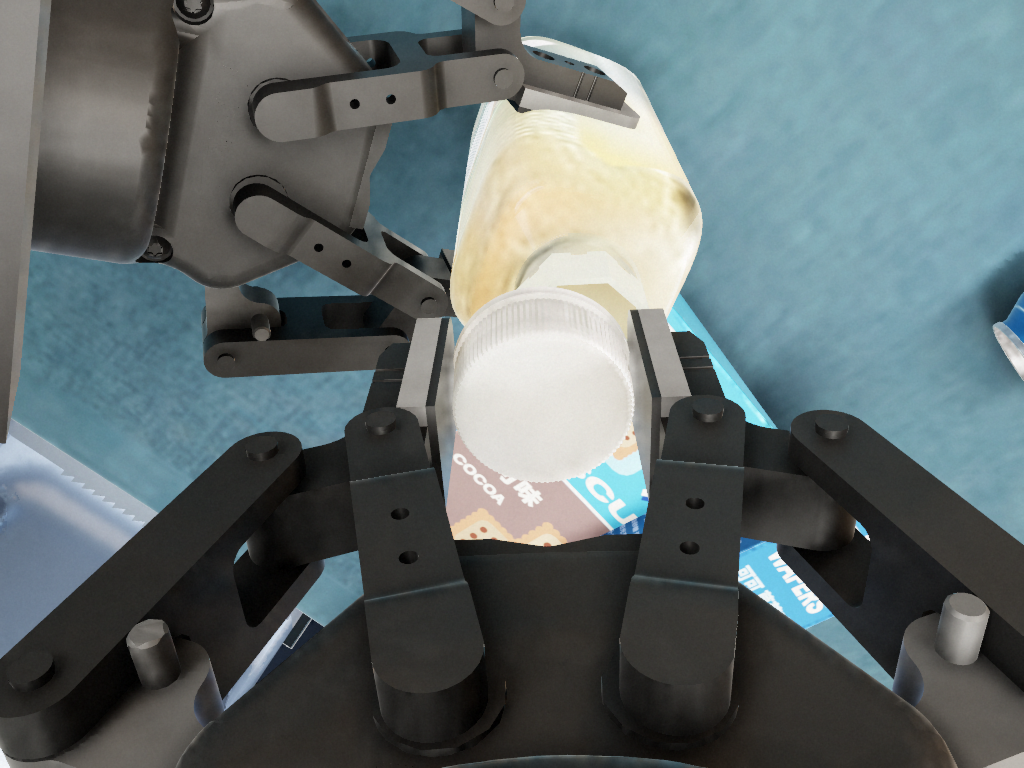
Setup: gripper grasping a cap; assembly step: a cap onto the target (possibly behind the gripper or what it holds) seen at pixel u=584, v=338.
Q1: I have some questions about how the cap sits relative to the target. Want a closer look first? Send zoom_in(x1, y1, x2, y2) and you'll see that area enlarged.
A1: zoom_in(250, 210, 690, 650)
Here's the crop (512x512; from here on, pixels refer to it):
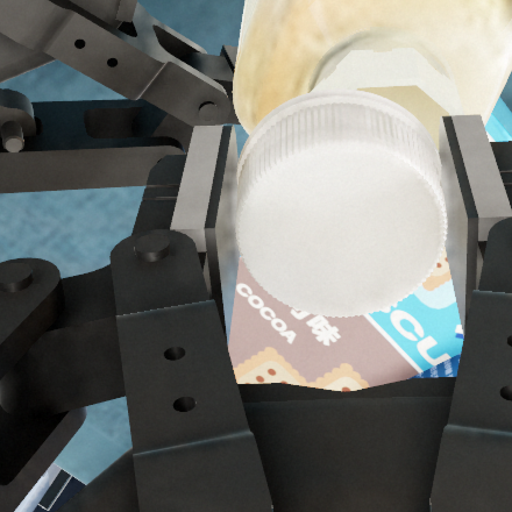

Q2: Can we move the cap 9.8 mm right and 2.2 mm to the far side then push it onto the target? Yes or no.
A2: Yes. It's already straight, so go ahead.
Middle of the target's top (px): (389, 149)
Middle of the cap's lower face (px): (338, 181)
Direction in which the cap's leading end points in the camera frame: [0.00, -0.52, 0.85]
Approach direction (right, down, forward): [0.00, -0.51, 0.86]
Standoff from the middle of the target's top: 14.2 mm
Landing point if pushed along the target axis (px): (336, 144)
